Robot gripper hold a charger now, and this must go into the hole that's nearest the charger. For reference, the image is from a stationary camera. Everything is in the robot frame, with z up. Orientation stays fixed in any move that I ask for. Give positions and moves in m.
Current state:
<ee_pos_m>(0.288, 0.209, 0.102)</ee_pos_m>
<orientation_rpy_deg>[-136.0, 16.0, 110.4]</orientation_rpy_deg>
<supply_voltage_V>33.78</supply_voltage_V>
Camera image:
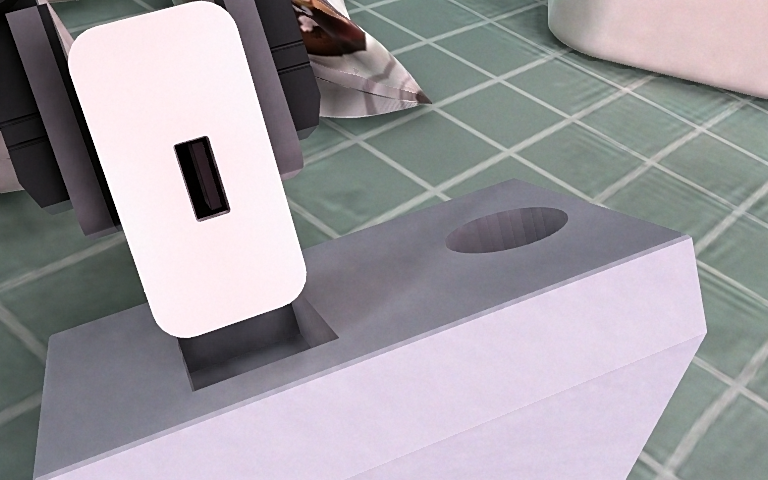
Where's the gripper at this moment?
(0.288, 0.209, 0.102)

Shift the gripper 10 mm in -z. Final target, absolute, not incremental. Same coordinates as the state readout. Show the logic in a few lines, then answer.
Now at (0.288, 0.209, 0.102)
Move by (0.000, 0.000, -0.010)
x: 0.288 + 0.000 = 0.288
y: 0.209 + 0.000 = 0.209
z: 0.102 - 0.010 = 0.092
Answer: (0.288, 0.209, 0.092)
